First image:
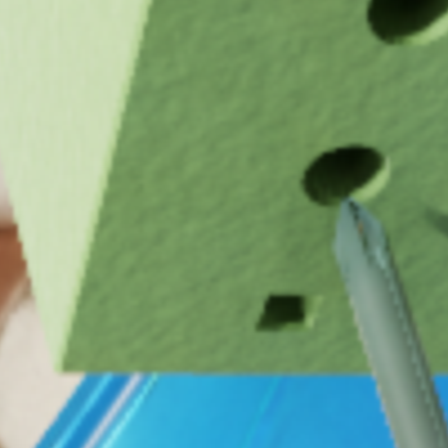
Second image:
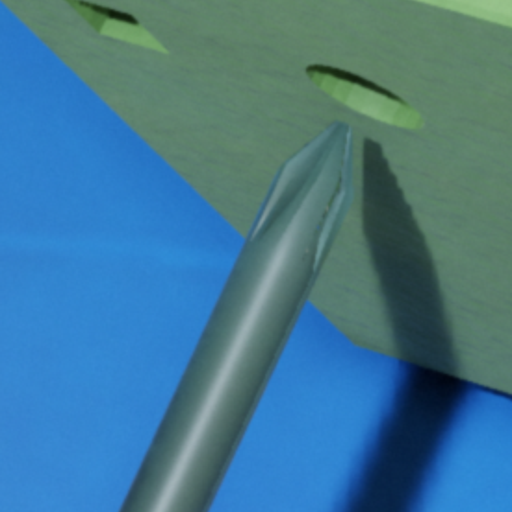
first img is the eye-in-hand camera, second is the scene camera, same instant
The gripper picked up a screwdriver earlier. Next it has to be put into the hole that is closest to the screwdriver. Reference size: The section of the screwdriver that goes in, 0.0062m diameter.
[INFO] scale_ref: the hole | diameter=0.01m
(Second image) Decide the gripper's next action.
It's lined up and straight, so push it straight in.
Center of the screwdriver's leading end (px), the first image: (347, 200)
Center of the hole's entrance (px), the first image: (345, 176)
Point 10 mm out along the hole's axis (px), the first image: (368, 255)
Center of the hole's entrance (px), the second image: (365, 96)
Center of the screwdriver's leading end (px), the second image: (343, 124)
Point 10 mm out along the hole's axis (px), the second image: (309, 211)
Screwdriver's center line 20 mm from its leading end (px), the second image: (235, 357)
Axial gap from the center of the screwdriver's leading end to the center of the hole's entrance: 2.7 mm
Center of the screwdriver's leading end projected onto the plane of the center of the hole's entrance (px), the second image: (358, 93)
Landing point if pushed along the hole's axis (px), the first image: (341, 179)
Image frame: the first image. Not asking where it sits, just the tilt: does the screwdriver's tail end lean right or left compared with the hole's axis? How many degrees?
1.3 degrees right
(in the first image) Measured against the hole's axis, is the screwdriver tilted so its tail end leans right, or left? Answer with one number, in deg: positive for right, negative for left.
1.3
